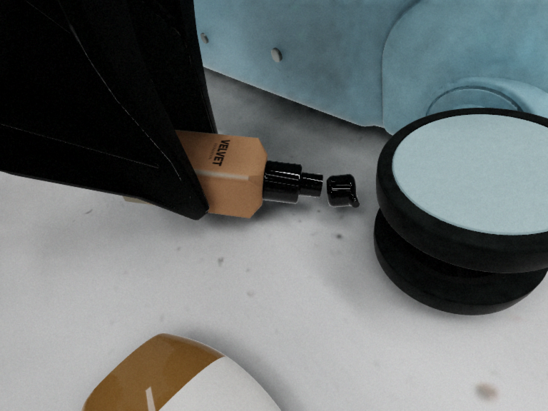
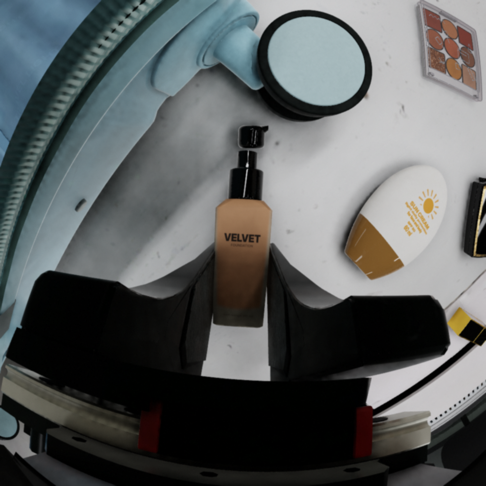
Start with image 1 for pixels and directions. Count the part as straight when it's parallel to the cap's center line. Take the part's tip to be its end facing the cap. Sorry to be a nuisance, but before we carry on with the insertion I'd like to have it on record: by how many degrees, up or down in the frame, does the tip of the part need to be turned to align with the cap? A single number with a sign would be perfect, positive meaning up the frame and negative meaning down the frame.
+11.9°
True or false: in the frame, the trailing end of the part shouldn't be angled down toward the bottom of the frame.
False
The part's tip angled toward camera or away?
away
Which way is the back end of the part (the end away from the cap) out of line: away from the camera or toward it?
Toward it
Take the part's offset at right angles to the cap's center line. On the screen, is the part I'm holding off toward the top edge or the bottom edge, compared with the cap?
top
